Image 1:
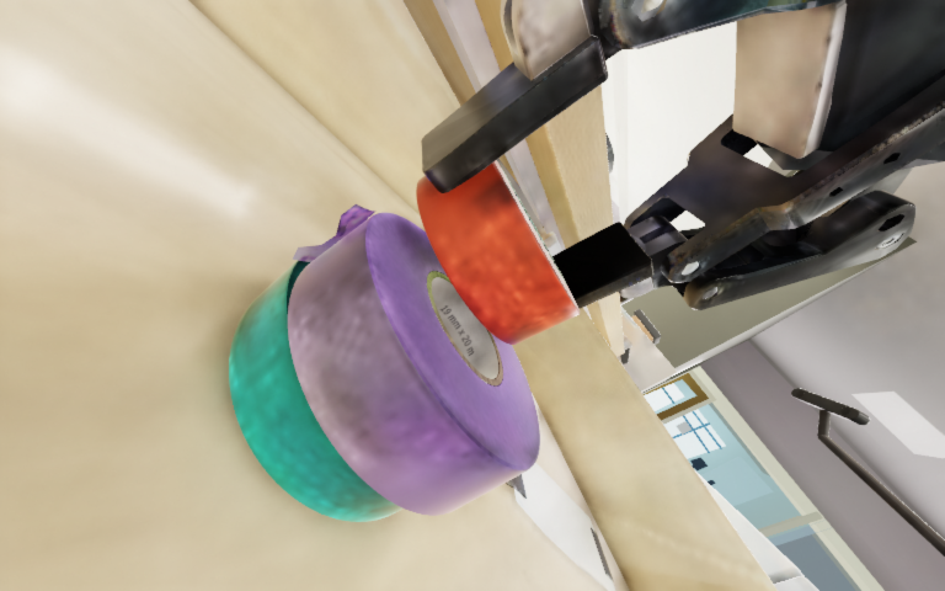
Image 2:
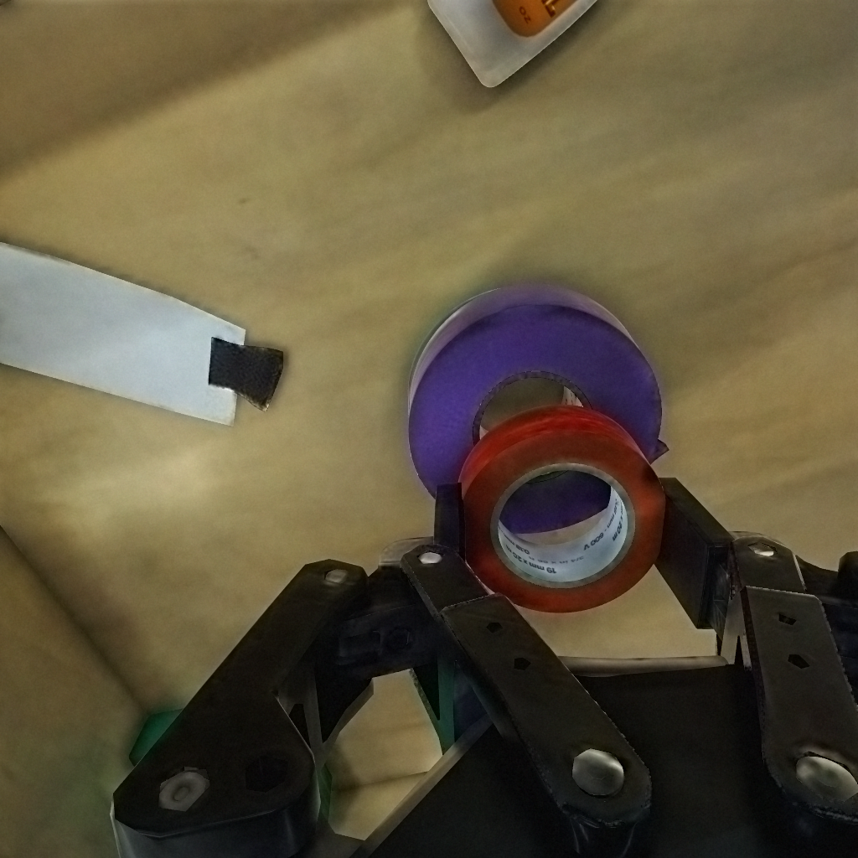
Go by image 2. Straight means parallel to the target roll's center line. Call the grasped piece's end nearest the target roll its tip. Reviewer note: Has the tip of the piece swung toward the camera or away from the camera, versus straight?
The tip has swung 5.9° away from the camera.

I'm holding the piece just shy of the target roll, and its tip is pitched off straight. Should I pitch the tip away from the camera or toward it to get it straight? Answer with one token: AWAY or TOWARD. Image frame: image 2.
TOWARD

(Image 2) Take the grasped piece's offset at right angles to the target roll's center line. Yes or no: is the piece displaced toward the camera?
No

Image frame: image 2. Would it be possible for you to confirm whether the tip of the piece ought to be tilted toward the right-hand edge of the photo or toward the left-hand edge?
It ought to be tilted toward the right-hand edge.

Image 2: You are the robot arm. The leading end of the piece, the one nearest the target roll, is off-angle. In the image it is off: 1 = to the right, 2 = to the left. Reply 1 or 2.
2

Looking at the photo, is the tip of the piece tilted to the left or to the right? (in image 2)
To the left.
